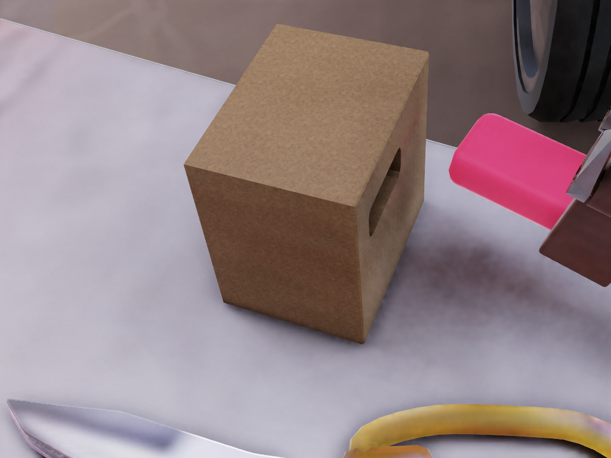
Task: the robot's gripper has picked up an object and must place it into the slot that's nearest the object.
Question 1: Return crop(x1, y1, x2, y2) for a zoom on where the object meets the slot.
crop(281, 0, 611, 330)
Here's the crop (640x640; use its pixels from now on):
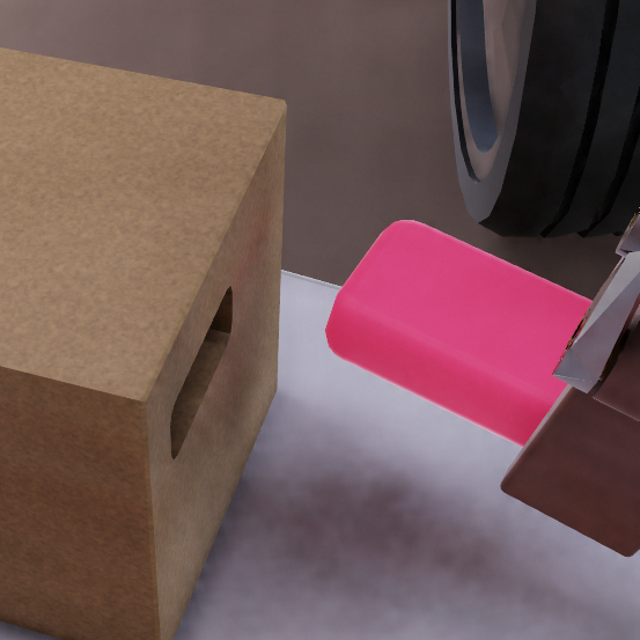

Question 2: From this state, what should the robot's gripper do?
Swing the object's rear end 13 deg up in the image, pivoting on its leading end. Turn it 6 deg counterclockwise, as seen from its rear end. Shift the object 19.2 mm down in the image and 15.3 mm toward the camera. Then slide it straight in.

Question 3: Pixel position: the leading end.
[354, 276]

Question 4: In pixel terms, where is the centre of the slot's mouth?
[202, 371]

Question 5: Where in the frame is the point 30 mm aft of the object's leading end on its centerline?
[534, 361]

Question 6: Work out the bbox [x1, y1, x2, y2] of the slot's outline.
[169, 278, 232, 467]

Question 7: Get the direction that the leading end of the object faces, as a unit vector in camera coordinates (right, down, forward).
[-0.85, -0.45, 0.26]

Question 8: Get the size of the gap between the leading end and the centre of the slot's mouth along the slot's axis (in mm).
16.5 mm

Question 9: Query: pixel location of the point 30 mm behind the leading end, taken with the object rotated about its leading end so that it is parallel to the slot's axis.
[551, 319]

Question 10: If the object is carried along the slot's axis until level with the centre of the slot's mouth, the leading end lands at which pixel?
[252, 254]
